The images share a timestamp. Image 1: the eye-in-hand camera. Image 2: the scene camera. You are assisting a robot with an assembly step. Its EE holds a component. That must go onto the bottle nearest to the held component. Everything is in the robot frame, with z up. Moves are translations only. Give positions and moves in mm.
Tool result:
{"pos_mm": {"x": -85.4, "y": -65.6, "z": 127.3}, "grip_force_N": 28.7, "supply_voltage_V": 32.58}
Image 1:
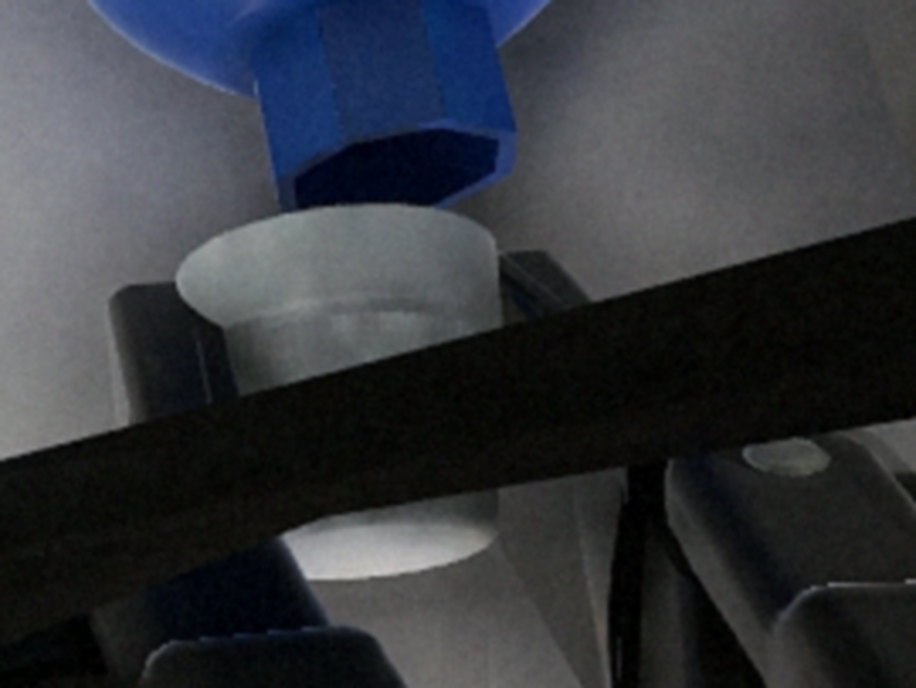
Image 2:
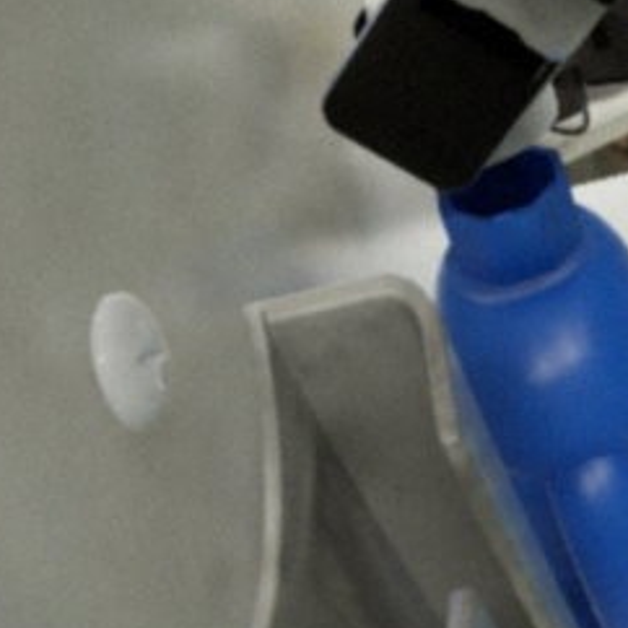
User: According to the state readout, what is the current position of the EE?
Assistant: {"x": -85.4, "y": -65.6, "z": 127.3}

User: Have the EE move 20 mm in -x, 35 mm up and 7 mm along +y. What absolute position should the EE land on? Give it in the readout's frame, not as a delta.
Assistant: {"x": -105.4, "y": -58.6, "z": 162.3}
